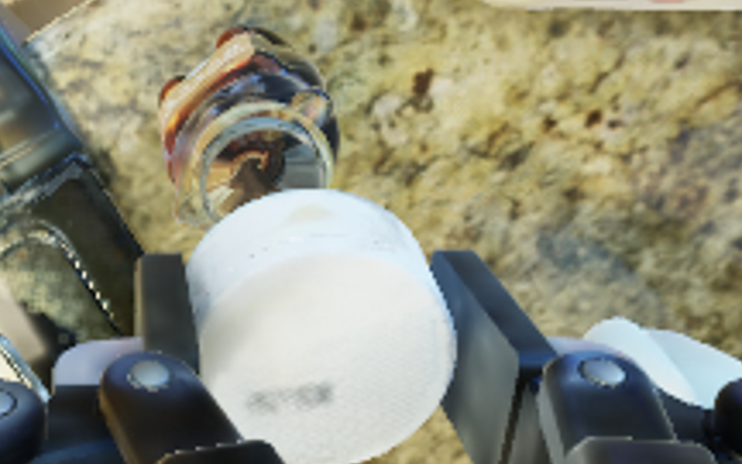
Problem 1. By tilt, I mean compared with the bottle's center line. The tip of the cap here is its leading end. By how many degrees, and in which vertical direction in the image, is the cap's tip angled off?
11° up
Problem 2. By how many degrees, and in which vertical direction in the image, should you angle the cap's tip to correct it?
11° down
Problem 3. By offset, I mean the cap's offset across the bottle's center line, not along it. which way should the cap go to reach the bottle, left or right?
right
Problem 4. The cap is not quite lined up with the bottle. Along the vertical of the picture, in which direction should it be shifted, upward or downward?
Downward
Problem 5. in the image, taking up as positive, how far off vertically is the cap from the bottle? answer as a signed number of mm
+9 mm
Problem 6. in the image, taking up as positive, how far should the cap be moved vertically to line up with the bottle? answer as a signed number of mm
-9 mm
